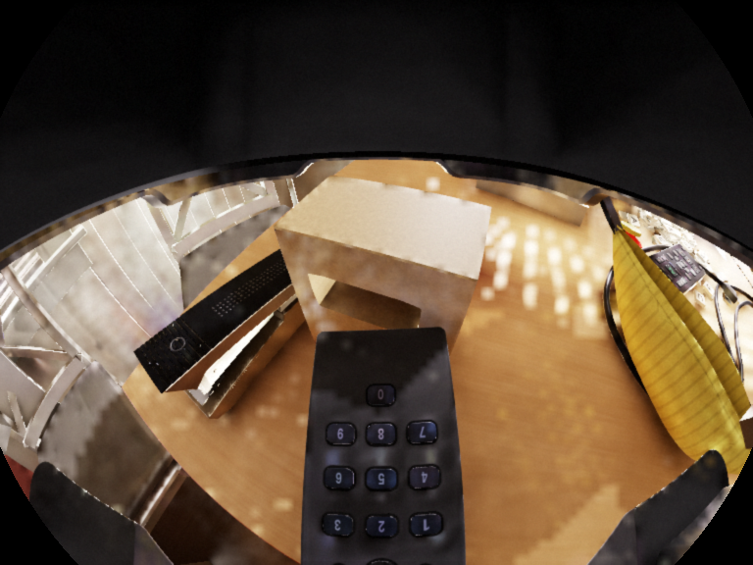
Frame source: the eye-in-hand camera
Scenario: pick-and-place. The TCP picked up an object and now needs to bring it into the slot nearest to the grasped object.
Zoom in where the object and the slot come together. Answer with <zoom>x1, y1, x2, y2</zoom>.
<zoom>110, 135, 540, 565</zoom>
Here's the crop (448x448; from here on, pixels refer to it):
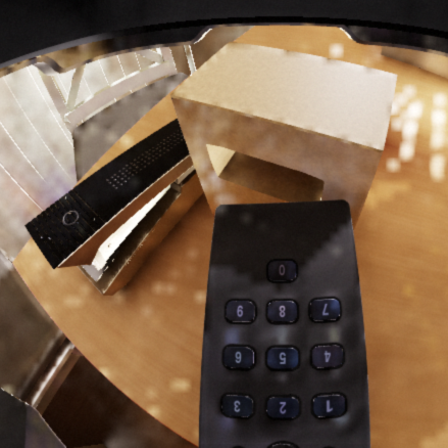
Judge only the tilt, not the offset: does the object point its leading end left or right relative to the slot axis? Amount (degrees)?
23° left
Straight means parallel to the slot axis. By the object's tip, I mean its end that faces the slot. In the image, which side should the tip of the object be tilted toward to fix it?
Right
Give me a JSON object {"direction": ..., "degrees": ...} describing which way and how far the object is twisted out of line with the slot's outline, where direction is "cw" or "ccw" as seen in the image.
{"direction": "ccw", "degrees": 2}
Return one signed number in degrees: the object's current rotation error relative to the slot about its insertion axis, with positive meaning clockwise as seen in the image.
-2
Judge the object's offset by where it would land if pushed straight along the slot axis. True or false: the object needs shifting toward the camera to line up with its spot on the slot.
False
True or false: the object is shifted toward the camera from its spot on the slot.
True
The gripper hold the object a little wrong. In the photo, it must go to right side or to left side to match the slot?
Left side
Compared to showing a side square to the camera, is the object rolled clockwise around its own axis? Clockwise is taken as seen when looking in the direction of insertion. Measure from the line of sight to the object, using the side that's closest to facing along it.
no
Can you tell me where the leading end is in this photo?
(283, 213)
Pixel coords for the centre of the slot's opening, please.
(262, 177)
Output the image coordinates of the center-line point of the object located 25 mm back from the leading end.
(283, 283)
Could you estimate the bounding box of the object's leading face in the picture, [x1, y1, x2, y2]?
[217, 197, 346, 224]
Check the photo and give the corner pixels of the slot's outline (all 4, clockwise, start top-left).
(205, 141), (324, 178), (319, 212), (215, 176)
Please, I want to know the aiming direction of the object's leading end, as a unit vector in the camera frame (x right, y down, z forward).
[0.00, -0.77, 0.64]
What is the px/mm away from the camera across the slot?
1.4
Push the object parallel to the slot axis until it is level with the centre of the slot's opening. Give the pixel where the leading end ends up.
(296, 186)
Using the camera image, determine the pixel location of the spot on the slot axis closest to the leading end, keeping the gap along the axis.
(248, 203)
